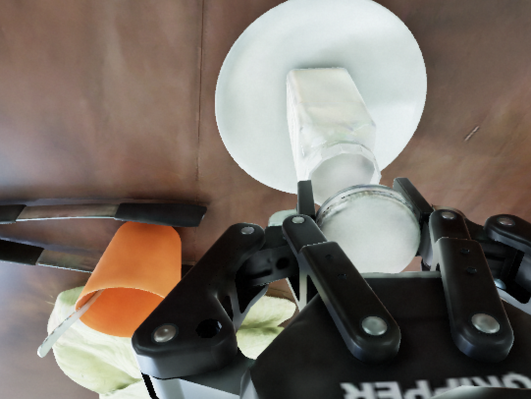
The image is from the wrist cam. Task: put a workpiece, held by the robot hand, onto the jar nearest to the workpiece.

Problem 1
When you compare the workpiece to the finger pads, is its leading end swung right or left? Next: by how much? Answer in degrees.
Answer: Right, 1.3°
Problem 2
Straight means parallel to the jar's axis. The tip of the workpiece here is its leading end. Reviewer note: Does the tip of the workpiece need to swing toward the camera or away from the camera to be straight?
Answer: The tip needs to swing 15.7° toward the camera.
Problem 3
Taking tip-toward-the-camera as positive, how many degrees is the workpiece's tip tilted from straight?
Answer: -15.7 degrees
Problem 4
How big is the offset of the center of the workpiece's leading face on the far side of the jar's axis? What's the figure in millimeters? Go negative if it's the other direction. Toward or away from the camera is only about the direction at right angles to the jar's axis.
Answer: -3
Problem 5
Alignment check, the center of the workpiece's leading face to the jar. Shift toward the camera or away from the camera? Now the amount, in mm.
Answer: Away, 3 mm
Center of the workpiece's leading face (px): [363, 231]
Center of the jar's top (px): [343, 182]
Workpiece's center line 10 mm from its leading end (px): [367, 244]
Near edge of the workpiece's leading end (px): [348, 185]
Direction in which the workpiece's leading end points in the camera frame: [-0.01, -0.48, 0.88]
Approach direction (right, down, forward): [-0.10, -0.69, 0.72]
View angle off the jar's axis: 40.7°
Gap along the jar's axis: 37 mm
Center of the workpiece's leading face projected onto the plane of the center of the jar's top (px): [345, 177]
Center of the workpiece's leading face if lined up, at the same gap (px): [360, 236]
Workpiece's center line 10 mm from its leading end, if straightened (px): [369, 248]
